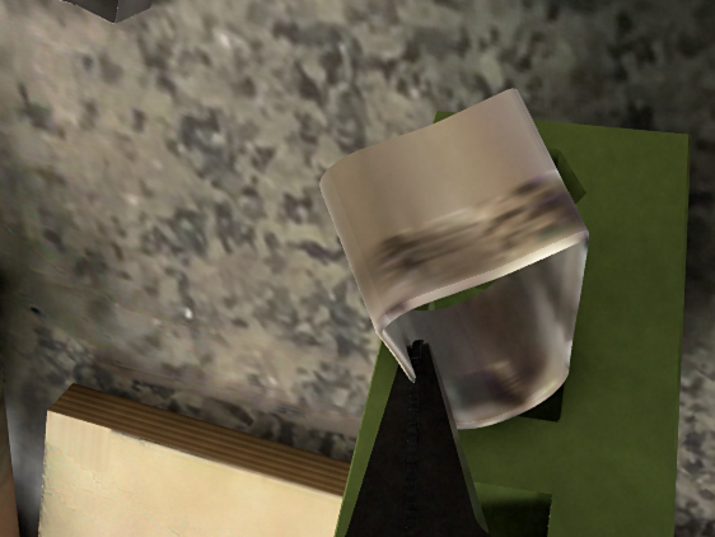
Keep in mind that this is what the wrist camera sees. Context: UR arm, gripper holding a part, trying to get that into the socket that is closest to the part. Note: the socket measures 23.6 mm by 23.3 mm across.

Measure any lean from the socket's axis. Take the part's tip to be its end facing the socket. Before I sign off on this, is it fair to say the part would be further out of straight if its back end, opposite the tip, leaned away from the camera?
No
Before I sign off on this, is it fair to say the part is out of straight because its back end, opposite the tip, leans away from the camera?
No
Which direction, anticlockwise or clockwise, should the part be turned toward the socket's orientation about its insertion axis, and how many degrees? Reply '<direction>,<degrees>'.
clockwise,30
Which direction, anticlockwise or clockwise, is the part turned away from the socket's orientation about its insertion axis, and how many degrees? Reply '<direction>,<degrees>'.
anticlockwise,30
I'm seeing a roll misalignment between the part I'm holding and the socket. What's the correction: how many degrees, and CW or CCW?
30° CW
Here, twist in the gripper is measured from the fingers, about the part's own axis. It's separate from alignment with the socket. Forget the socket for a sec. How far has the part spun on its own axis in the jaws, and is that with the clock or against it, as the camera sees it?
17 degrees against the clock
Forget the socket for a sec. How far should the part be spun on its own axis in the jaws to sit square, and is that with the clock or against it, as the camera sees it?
17 degrees with the clock
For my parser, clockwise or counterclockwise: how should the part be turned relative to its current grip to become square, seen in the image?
clockwise
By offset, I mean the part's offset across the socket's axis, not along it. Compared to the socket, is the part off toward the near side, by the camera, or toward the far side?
Toward the near side, 6.8 mm.
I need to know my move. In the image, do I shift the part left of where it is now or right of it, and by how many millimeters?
Right of it, 1.3 mm
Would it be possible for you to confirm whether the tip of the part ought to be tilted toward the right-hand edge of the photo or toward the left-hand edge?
It ought to be tilted toward the left-hand edge.
